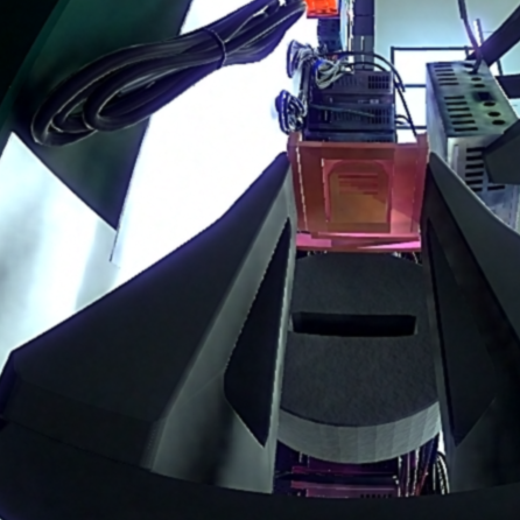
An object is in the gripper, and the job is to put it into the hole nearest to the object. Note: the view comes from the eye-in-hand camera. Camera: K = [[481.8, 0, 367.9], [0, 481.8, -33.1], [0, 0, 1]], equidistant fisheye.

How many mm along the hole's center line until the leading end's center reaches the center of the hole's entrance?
33.3 mm
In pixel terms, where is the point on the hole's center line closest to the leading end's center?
(351, 245)
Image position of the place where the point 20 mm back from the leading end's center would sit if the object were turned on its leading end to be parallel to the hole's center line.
(359, 182)
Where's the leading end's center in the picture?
(359, 246)
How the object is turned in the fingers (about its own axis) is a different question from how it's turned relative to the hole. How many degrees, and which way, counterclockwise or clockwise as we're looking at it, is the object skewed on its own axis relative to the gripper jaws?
2 degrees clockwise
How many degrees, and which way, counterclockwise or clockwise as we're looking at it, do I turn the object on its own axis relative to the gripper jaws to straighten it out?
2 degrees counterclockwise
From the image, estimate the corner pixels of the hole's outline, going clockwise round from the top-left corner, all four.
(291, 310), (415, 314), (417, 336), (287, 332)
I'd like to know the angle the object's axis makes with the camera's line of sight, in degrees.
37
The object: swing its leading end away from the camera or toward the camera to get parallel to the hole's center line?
toward
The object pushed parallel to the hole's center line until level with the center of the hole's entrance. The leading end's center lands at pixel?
(359, 325)
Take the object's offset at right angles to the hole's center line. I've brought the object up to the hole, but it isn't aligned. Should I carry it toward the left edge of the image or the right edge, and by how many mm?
The left edge, 2.0 mm
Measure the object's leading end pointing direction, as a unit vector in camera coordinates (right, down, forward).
[0.00, 0.94, 0.34]
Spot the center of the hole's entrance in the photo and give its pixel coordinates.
(352, 325)
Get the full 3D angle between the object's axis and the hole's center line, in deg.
11
